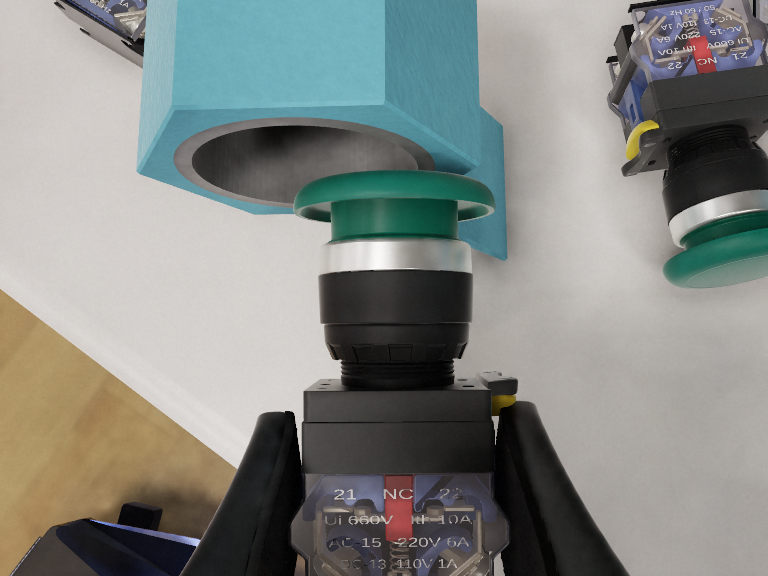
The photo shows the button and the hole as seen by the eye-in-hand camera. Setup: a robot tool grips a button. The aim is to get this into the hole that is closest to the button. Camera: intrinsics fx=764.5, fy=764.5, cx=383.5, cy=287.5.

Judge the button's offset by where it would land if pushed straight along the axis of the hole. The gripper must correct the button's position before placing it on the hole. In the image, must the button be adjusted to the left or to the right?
To the left

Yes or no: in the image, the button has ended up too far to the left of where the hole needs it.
No

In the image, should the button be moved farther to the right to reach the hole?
No

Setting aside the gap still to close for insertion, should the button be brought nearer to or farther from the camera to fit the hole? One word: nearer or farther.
farther

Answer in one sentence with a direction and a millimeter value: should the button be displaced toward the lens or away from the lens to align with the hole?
It should be displaced 3.8 mm away from the lens.

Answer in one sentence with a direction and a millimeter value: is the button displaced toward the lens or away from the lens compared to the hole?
It is displaced 3.8 mm toward the lens.

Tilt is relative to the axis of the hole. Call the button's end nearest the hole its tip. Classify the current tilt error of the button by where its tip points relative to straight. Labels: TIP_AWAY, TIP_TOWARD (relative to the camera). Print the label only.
TIP_TOWARD

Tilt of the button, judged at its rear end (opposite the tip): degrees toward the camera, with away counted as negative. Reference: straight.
-9°

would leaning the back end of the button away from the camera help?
no
